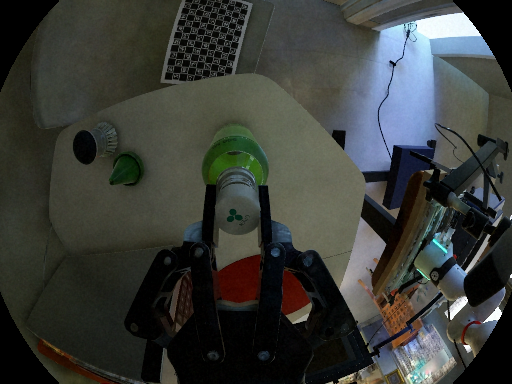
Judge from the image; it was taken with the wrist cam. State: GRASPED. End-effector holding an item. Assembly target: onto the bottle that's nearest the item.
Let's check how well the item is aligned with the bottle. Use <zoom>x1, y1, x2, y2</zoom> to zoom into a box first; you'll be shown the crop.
<zoom>170, 140, 270, 240</zoom>
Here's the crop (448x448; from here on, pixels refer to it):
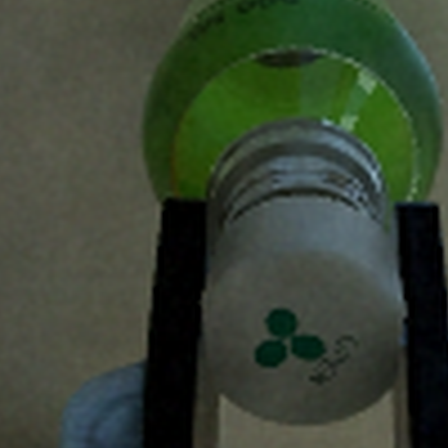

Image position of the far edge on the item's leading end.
(310, 364)

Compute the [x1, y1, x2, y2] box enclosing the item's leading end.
[207, 192, 402, 364]

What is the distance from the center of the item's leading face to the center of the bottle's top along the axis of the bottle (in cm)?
0.36 cm

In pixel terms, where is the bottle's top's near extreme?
(295, 184)

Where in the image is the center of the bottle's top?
(300, 259)

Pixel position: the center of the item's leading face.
(304, 283)

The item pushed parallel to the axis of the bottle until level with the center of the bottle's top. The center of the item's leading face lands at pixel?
(303, 271)

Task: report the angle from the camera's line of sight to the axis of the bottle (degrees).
28 deg

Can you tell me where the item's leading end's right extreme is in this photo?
(402, 278)

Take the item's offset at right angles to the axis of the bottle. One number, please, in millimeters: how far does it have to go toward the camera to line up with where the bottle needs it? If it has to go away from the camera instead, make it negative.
+2.3 mm

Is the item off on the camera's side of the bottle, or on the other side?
the other side

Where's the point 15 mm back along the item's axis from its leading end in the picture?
(302, 335)

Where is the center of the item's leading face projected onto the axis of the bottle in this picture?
(301, 270)

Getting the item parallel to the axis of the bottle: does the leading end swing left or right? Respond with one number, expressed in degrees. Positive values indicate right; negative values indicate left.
-3

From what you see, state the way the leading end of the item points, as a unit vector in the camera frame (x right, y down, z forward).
[-0.06, -0.43, 0.90]
